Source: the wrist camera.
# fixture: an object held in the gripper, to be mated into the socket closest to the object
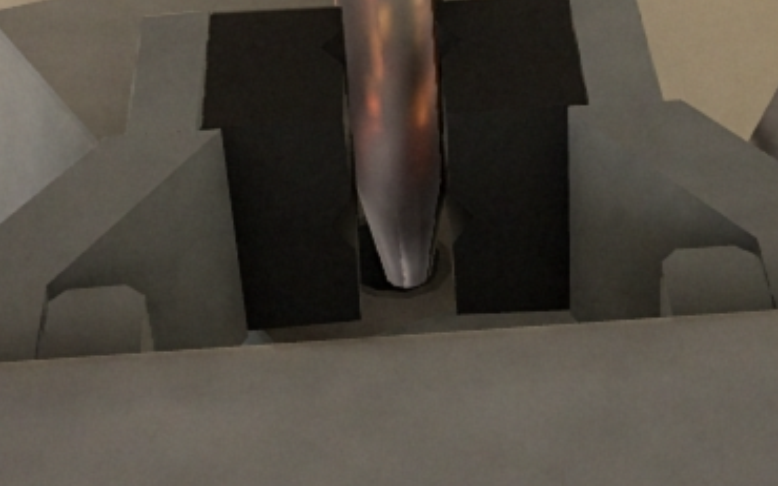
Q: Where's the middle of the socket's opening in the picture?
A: (386, 256)
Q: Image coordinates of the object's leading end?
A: (408, 275)
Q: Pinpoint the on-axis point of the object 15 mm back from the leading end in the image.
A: (395, 107)
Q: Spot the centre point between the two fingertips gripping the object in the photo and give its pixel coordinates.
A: (393, 67)
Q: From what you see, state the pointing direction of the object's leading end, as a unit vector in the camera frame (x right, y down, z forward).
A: [0.05, 0.88, 0.47]
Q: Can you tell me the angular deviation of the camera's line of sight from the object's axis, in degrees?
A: 56.8 degrees
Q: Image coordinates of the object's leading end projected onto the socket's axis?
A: (392, 203)
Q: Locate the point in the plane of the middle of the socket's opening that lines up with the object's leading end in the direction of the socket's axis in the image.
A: (402, 329)
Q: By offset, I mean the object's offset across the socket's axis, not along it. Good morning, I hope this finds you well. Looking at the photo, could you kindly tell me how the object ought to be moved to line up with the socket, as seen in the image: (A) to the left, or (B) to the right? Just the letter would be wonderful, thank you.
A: A
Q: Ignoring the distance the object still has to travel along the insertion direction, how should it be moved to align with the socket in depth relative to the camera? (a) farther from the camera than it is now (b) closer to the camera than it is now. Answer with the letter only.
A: a
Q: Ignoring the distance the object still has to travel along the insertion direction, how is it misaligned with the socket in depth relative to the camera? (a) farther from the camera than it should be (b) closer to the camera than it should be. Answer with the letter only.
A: b
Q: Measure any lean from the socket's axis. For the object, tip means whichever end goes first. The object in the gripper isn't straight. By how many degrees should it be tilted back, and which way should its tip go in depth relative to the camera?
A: 3.3°, tip away from the camera
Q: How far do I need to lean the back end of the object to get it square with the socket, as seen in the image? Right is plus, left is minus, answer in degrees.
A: 9.1°
